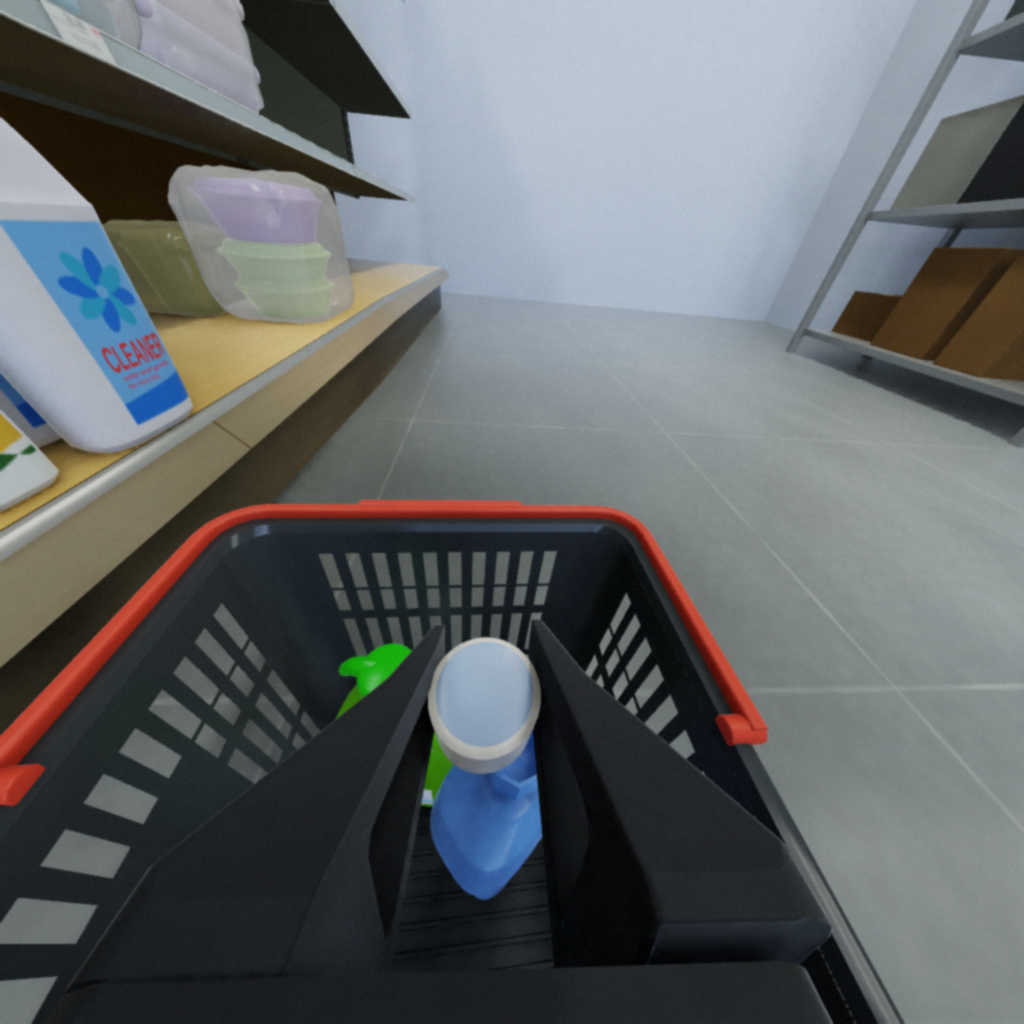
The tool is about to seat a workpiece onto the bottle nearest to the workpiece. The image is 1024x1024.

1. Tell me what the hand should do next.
Swing the workpiece's top 5° away from the camera, pivoting on its leading end. Move the workpiece 0.0133 m right and 0.0041 m away from the camera. Then push it straight on.

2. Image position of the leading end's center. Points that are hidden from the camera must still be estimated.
(484, 714)

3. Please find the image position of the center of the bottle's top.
(519, 747)

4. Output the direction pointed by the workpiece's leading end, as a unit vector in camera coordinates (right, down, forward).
[-0.07, 0.72, 0.69]

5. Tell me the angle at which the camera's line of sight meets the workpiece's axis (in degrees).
15°

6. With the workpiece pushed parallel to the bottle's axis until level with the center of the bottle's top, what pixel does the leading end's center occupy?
(482, 752)
